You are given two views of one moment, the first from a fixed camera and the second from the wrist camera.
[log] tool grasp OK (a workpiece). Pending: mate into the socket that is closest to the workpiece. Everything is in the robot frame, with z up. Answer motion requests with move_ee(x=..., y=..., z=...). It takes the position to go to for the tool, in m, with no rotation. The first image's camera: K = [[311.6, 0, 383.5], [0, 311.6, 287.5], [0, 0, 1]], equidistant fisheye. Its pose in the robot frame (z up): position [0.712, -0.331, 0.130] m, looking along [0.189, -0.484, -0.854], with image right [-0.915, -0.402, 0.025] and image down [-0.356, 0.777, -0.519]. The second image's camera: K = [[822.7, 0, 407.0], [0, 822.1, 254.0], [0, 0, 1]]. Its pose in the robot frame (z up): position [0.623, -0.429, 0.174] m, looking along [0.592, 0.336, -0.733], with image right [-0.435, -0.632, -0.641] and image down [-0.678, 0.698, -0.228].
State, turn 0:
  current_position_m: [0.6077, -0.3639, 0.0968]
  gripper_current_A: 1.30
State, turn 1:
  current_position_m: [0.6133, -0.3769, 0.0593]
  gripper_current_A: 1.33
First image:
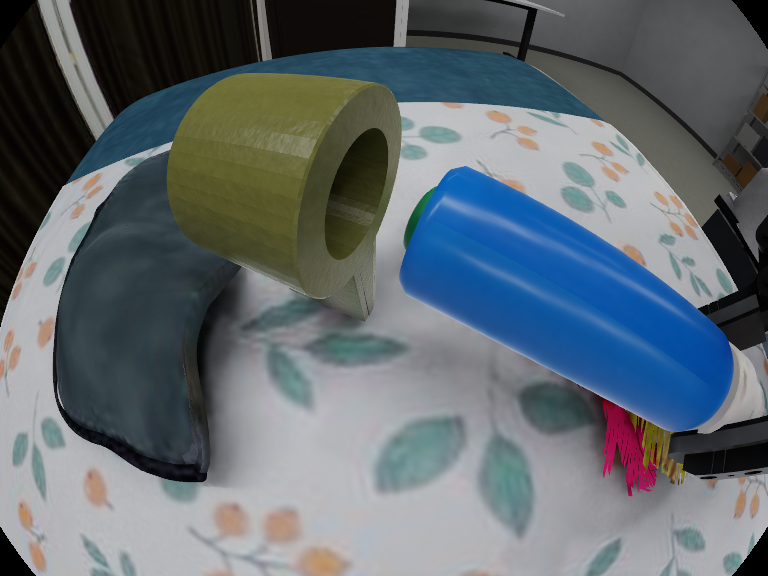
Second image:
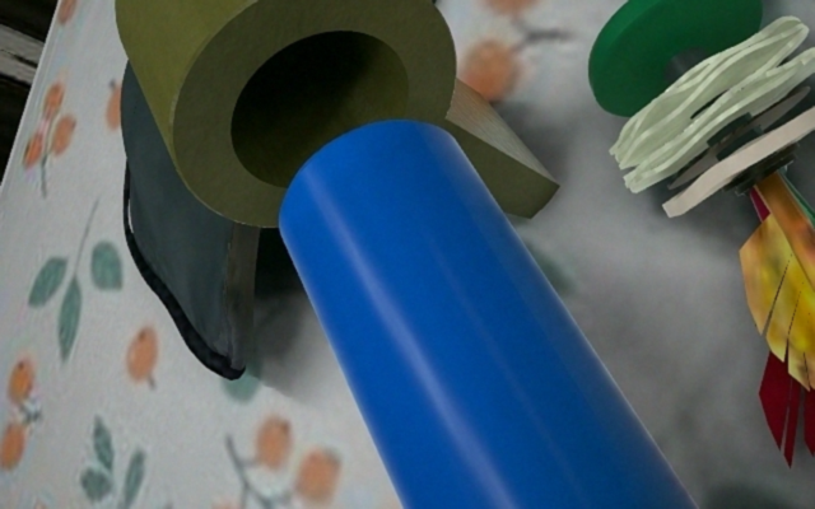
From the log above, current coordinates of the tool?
[0.6133, -0.3769, 0.0593]
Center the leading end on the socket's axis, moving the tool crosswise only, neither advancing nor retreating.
move_ee(x=0.6133, y=-0.3781, z=0.0614)
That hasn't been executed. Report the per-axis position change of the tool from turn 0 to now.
[0.0056, -0.0130, -0.0375]
